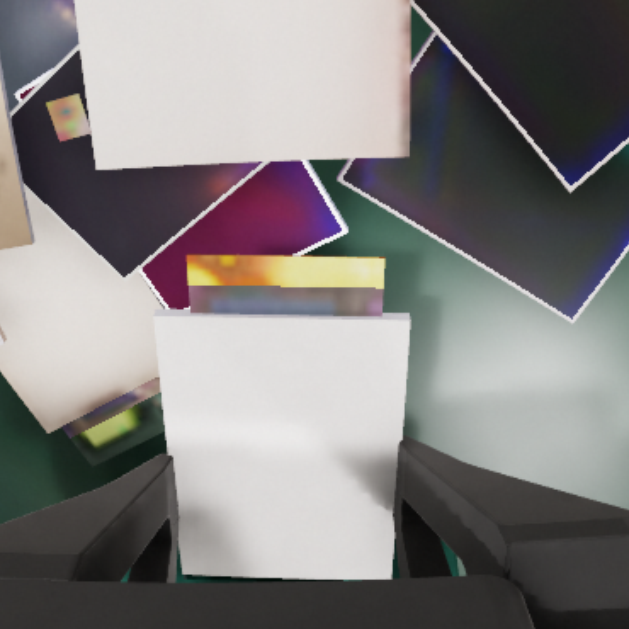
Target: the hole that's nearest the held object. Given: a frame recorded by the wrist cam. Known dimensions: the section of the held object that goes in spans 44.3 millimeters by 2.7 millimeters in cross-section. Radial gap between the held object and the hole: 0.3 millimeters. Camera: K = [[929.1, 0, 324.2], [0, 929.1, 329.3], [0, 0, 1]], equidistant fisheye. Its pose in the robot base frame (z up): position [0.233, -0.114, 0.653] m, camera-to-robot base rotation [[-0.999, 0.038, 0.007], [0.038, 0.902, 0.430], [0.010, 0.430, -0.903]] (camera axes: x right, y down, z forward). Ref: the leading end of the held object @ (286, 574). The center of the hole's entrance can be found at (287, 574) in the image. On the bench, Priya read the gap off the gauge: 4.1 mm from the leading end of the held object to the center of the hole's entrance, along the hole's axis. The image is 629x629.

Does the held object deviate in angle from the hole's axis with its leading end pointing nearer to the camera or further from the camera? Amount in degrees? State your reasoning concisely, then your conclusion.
If it were straight, the held object would be seen about 33° from end-on
It's seen about 44° from end-on
Its back end leans 44 - 33 = 11° further from the camera, so its leading end points nearer to the camera
Answer: 11 degrees nearer
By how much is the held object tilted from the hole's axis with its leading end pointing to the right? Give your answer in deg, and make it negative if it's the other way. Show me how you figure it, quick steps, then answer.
Leading end at (286, 574)
50 mm back along its center line: (284, 379)
If it were straight, that would be at (281, 414)
The difference has a component of 4.4 px to the right
At about 5.73 px/mm, that's 4.4 / 5.73 = 0.8 mm
Its back end leans asin(0.8 / 50) = 1° that way, so its leading end points to the left
Answer: -1
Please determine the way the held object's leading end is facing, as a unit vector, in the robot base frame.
[0.05, 0.99, -0.10]
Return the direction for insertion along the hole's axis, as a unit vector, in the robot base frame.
[0.05, 0.96, -0.29]
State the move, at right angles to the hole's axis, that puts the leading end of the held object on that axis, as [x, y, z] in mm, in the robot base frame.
[0.0, -0.8, -2.6]
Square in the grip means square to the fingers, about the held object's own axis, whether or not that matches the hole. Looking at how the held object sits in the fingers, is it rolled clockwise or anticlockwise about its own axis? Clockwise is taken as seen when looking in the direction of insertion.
Clockwise
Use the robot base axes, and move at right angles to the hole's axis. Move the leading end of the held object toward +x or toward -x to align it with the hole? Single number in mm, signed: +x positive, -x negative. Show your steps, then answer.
Move to the right ≈ 0.1 mm, along [-1.00, 0.03, -0.05]
Move further from the camera ≈ 2.7 mm, along [0.03, -0.29, -0.96]
x: 0.1 × -1.0 + 2.7 × 0.03 = 0.0 mm
Answer: 0.0
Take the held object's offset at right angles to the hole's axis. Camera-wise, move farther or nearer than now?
Farther
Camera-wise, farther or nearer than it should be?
Nearer
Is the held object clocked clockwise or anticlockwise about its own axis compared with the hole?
Clockwise
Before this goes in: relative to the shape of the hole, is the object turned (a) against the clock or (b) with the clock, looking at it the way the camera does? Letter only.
b
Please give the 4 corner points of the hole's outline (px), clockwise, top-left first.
(184, 566), (390, 567), (391, 580), (183, 579)
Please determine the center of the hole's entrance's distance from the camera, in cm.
20.3 cm
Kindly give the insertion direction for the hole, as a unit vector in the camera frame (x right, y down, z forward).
[-0.01, 0.74, 0.67]
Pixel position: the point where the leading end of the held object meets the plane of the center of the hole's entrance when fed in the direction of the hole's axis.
(287, 584)
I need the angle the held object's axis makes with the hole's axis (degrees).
11
